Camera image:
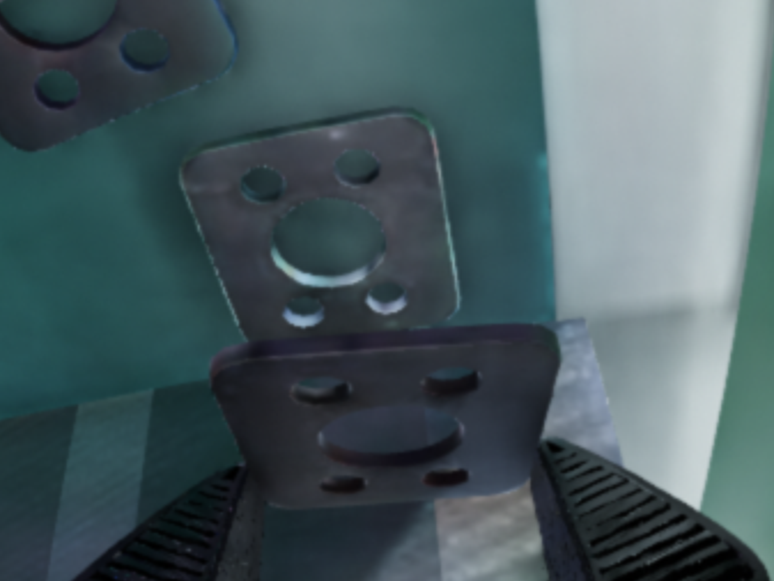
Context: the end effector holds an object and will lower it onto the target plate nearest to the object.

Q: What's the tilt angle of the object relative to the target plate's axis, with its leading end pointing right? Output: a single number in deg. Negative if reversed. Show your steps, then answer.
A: Leading end at (390, 424)
10 mm back along its center line: (393, 479)
If it were straight, that would be at (393, 472)
The difference has a component of 0.3 px right
At about 6.18 px/mm, that's 0.3 / 6.18 = 0.0 mm
Its tail end leans asin(0.0 / 10) = 0° that way
So: 0
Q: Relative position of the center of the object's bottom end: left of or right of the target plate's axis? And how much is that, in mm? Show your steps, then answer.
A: Leading end at (390, 424), target plate at (328, 244)
Gap along the axis ≈ 54.0 mm
Pushed straight on, it lands at (376, 222)
Its miss has a component of 48.2 px right
Scale that way ≈ 4.76 px/mm
Offset = 48.2 / 4.76 = 10.1 mm
So: 10.1 mm right
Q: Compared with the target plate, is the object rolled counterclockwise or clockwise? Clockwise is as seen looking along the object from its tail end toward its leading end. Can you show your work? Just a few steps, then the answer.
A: Across its leading end, its midline runs from (238, 435) to (542, 413)
Matched to the target plate, that would run from (242, 442) to (543, 405)
So it's rolled about 7° clockwise
So: Clockwise
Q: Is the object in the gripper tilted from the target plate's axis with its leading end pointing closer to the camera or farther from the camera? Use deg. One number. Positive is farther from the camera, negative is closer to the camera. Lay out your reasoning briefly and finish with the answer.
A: If it were straight, the object would be seen about 51° from end-on
It's seen about 64° from end-on
Its tail end leans 64 - 51 = 13° farther from the camera, so its leading end points closer to the camera
So: -13
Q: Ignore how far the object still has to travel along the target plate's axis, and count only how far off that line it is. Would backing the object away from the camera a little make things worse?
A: No
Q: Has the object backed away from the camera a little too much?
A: No
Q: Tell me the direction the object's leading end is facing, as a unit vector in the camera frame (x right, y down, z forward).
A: [-0.07, -0.91, 0.40]
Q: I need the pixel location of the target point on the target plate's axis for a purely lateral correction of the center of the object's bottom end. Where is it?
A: (331, 447)
